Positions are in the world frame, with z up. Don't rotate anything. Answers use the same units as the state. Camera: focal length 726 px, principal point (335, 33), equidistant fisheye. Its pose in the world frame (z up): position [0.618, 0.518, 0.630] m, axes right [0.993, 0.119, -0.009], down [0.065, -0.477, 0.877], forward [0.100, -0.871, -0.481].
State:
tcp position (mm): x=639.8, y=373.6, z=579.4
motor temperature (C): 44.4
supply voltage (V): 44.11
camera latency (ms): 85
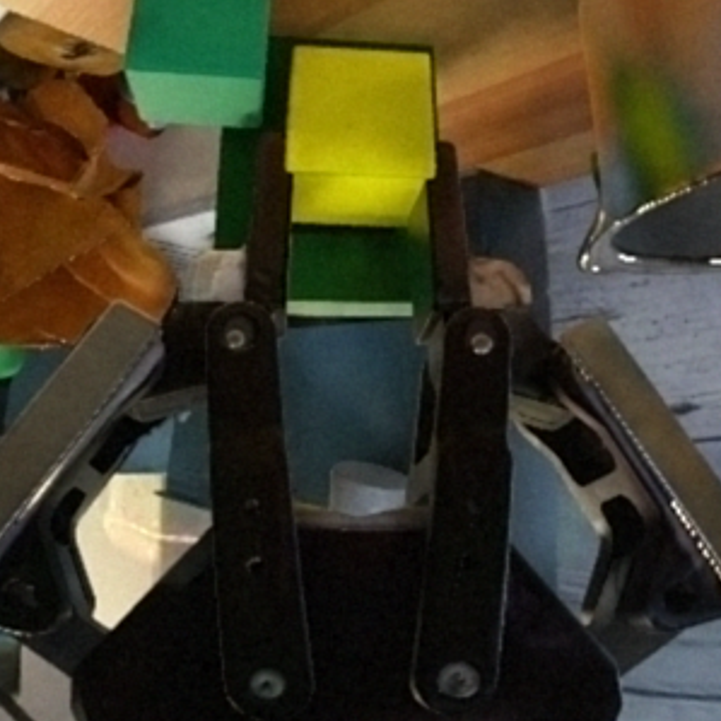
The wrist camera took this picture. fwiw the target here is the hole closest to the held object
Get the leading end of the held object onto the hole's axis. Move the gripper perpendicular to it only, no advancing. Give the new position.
x=640.2, y=373.6, z=578.8

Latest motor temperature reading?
44.4 C

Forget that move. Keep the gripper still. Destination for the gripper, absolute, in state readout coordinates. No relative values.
x=639.8, y=373.6, z=579.4
